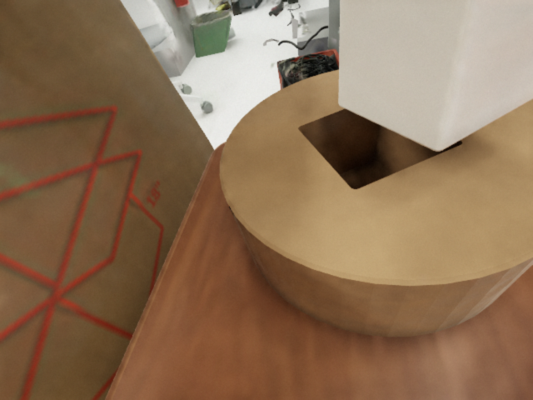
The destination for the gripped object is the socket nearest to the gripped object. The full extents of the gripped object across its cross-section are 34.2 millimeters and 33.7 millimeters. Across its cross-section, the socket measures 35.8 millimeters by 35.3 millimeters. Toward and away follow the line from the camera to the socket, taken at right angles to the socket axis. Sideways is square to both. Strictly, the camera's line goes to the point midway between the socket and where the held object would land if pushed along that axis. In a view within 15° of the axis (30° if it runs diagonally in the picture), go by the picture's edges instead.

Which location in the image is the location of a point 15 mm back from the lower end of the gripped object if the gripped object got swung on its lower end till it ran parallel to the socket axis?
(443, 40)

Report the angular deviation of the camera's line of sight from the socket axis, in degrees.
54

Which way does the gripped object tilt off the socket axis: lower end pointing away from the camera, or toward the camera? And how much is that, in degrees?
3° toward

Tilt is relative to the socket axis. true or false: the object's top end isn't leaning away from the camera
false

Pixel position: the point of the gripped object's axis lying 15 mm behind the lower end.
(439, 39)

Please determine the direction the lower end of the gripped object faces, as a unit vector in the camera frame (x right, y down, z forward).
[0.22, 0.71, 0.67]

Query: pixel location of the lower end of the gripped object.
(428, 100)

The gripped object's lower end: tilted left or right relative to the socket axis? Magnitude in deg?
3° right

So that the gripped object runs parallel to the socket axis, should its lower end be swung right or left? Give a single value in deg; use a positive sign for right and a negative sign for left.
-3

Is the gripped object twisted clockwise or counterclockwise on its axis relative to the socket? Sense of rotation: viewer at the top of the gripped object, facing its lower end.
counterclockwise

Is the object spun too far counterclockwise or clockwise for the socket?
Counterclockwise

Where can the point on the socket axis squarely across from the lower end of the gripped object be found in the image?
(374, 99)

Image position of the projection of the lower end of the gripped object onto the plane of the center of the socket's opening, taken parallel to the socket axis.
(418, 137)

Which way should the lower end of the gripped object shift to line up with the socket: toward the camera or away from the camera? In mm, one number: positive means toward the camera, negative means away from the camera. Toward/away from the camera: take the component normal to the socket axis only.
0
